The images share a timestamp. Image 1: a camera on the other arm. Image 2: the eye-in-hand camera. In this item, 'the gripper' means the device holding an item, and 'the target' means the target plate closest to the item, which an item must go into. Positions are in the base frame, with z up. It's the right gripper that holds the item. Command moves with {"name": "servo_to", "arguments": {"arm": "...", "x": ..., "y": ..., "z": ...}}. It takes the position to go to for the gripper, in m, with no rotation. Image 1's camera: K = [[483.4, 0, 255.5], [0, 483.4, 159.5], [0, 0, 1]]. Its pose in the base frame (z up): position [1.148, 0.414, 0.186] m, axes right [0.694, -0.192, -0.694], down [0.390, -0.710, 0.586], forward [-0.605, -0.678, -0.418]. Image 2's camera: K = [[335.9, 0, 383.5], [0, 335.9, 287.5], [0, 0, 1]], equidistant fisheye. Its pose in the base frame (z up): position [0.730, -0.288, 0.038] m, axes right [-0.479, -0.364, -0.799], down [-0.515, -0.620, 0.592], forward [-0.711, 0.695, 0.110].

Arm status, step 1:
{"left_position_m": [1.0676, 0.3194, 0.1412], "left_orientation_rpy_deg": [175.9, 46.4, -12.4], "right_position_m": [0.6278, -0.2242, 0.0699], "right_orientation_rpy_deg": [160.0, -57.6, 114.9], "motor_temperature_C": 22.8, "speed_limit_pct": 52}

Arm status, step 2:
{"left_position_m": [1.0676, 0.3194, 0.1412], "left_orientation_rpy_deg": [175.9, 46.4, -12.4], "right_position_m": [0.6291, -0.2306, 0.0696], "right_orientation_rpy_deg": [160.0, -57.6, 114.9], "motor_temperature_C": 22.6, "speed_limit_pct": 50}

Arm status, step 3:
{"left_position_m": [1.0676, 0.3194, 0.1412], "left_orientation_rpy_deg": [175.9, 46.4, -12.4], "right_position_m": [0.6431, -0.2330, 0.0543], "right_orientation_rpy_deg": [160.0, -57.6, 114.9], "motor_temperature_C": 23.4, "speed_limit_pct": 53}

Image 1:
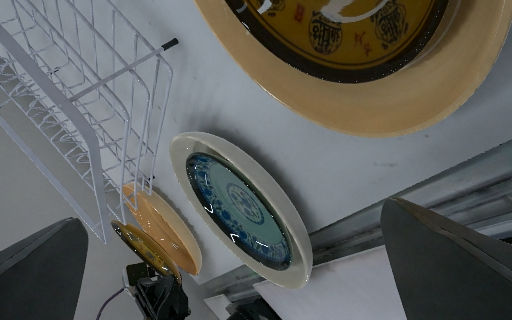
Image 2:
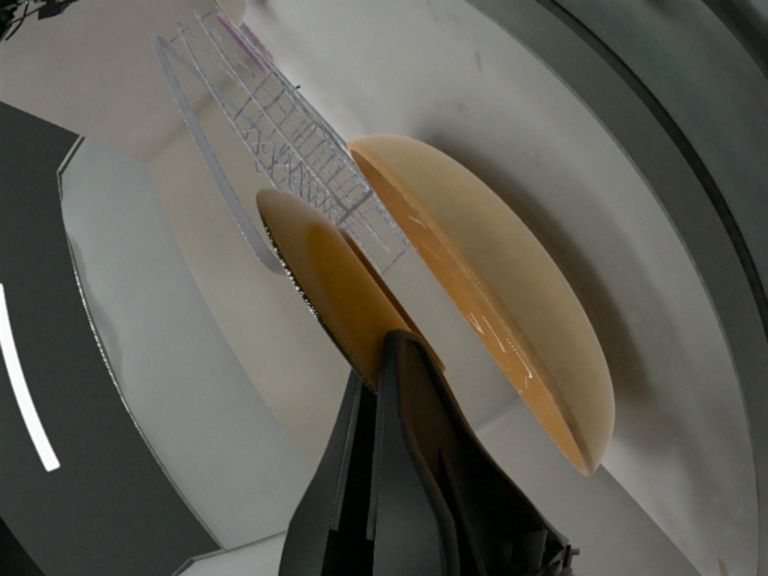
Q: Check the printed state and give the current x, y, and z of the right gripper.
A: [0.6431, -0.2330, 0.0543]
